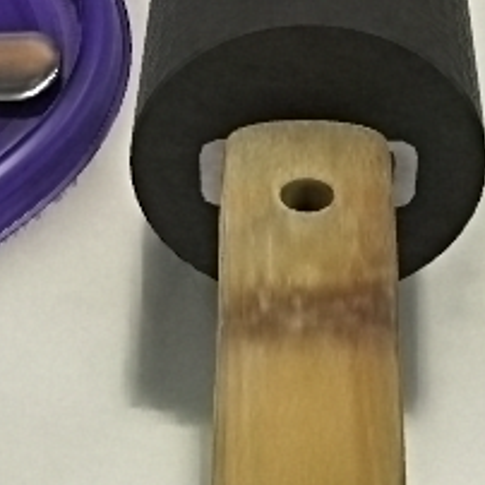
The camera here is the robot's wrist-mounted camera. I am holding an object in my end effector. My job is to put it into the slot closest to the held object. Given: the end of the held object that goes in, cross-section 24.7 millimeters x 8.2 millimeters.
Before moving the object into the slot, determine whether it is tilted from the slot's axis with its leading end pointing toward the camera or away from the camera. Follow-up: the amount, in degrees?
1 degree away

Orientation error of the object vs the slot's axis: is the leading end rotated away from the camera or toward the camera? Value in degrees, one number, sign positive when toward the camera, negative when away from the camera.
-1

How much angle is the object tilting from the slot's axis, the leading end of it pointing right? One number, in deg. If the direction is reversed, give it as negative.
0

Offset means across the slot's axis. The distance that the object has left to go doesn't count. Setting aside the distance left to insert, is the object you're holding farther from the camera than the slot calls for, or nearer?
Nearer

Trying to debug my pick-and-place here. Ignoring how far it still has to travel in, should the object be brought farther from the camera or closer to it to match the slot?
Farther

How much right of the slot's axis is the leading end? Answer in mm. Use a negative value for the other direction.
0
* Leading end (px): (305, 136)
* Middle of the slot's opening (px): (308, 173)
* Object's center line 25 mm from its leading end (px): (306, 243)
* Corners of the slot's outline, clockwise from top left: (221, 146), (396, 147), (392, 201), (222, 199)
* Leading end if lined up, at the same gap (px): (308, 187)
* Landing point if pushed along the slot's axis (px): (305, 123)
